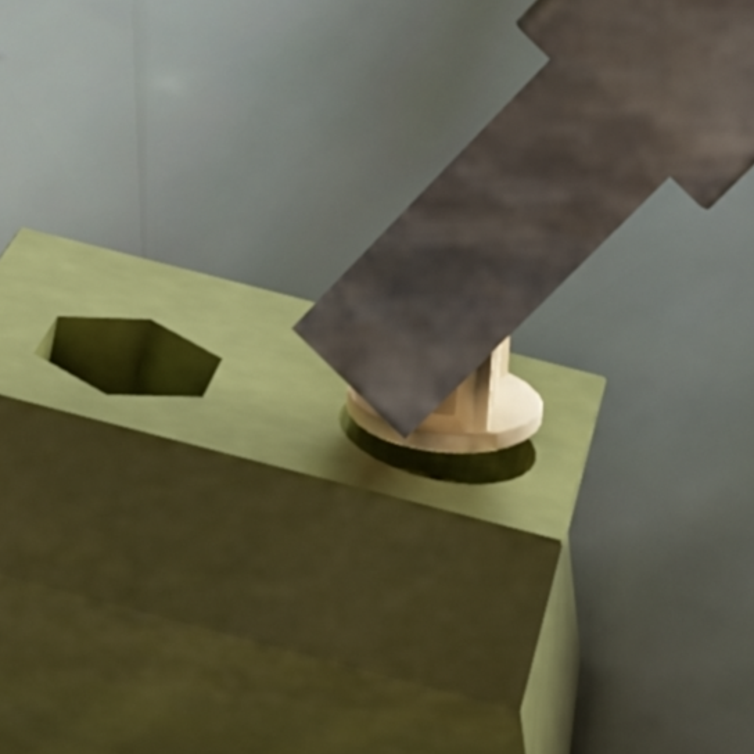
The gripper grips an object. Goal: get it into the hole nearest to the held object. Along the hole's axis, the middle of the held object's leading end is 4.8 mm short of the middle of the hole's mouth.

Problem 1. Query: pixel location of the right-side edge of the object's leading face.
[540, 424]
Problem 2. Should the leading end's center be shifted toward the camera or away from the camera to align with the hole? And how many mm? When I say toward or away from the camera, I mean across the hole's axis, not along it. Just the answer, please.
3.8 mm away
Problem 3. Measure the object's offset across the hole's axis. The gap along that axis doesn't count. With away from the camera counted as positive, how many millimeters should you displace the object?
3.8 mm
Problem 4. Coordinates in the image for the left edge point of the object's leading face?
[346, 402]
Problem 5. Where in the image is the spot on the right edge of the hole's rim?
[536, 459]
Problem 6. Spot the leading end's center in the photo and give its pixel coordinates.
[443, 413]
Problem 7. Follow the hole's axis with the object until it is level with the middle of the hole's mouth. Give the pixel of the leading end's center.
[435, 448]
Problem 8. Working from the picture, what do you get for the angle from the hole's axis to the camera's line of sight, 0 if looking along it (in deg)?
65
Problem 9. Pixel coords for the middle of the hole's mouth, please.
[437, 435]
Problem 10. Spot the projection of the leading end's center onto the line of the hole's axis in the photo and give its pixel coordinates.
[445, 401]
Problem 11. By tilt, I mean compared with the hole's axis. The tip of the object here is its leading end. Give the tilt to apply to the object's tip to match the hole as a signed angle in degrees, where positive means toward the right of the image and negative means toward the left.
-7°
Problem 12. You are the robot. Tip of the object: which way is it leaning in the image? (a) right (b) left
a
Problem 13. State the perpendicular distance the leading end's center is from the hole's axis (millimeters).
3.8
